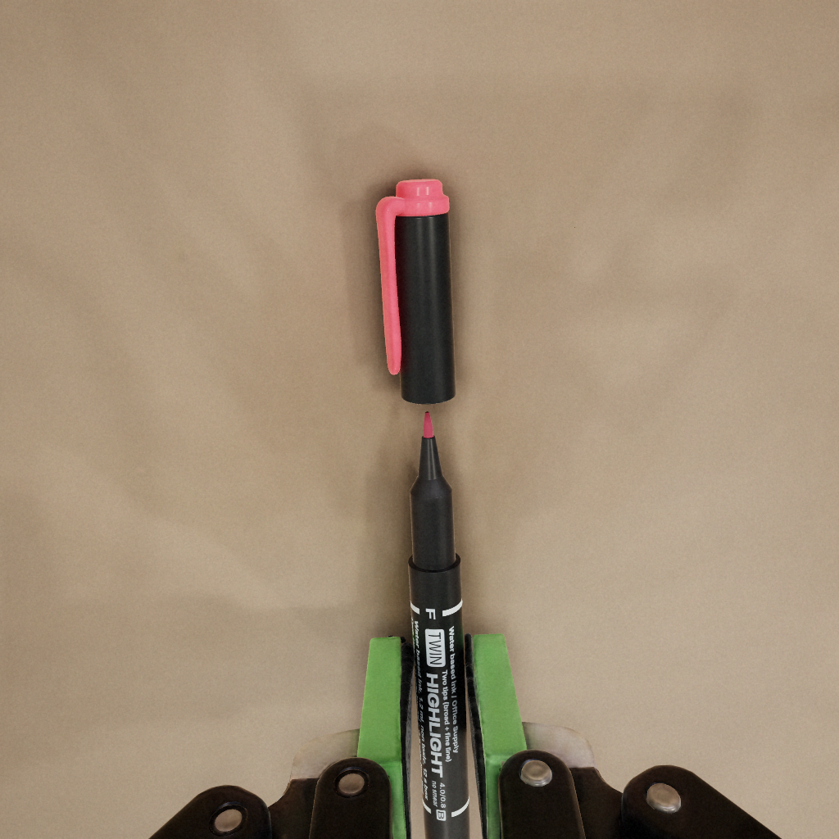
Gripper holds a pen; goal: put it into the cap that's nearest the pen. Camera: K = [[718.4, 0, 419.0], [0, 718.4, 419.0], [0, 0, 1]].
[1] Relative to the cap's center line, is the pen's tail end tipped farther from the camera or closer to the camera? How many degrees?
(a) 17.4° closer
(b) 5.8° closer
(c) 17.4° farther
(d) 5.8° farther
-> b
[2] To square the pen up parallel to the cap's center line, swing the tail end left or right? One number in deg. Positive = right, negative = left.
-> -0.1
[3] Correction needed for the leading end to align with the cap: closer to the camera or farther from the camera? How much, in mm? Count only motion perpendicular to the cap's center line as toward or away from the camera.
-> farther, 2.6 mm
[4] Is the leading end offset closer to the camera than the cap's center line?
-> yes
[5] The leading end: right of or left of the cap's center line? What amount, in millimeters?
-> left, 0.4 mm
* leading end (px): (427, 411)
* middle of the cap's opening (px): (428, 394)
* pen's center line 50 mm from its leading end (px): (438, 638)
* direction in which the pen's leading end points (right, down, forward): [-0.05, -0.96, -0.28]
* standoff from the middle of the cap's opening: 2.4 mm
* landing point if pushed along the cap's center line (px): (426, 399)
